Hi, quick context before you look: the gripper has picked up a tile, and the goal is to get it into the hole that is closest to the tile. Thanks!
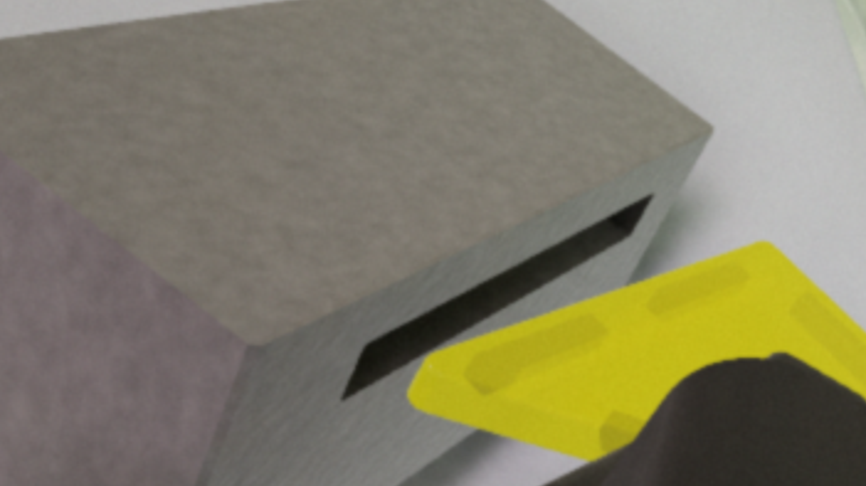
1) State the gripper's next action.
Tilt the tile's tail end 7.1° toward the top of the picture and 5.8° to the far side, pivoting on its leading end. Move the tile 5.3 mm toward the bottom of the picture and 24.1 mm to the far side. Then slide it straight in.

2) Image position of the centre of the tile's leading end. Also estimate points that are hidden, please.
(618, 299)

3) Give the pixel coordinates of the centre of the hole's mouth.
(524, 279)

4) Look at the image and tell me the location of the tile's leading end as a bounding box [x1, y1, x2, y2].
[397, 236, 766, 393]

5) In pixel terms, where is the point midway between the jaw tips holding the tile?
(812, 405)

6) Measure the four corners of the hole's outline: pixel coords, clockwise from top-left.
(365, 344), (655, 191), (630, 235), (339, 403)

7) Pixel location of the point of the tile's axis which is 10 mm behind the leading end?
(675, 355)

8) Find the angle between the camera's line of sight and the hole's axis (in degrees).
73.9°

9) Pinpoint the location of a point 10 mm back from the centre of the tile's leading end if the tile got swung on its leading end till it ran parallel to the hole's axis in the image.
(683, 349)

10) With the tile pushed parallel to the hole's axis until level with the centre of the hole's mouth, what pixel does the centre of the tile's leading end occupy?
(505, 213)

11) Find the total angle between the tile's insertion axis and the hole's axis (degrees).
9.2°
